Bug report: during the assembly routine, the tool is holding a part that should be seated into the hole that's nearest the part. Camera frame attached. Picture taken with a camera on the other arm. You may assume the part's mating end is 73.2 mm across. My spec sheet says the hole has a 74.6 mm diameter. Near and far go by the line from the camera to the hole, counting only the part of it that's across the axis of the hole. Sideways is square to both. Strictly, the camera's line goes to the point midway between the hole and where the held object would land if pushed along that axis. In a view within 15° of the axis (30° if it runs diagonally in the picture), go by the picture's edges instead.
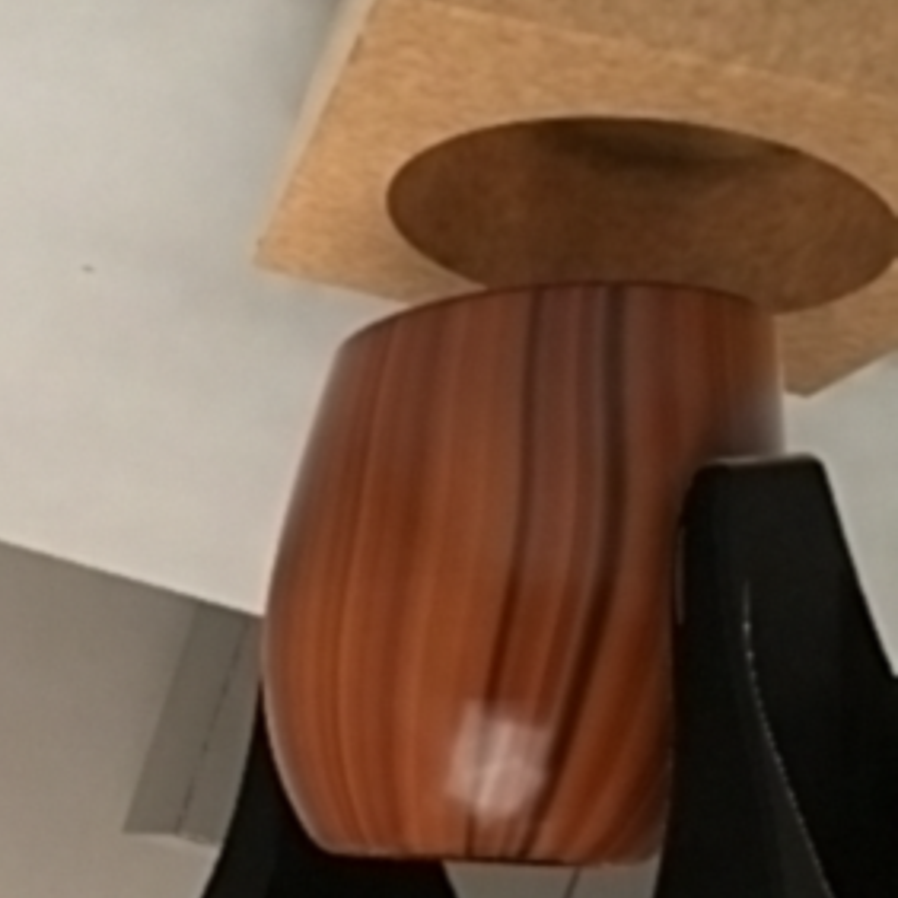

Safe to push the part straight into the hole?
No. Swing the part's rear end 13 degrees left, pivoting on its leading end. Move the part 5.7 mm right and 5.4 mm away from the camera. Then slide it straight in.
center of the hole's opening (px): x=626, y=230
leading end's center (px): x=543, y=346
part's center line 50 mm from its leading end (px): x=501, y=665
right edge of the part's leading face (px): x=776, y=334
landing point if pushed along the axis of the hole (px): x=592, y=210
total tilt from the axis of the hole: 13 degrees
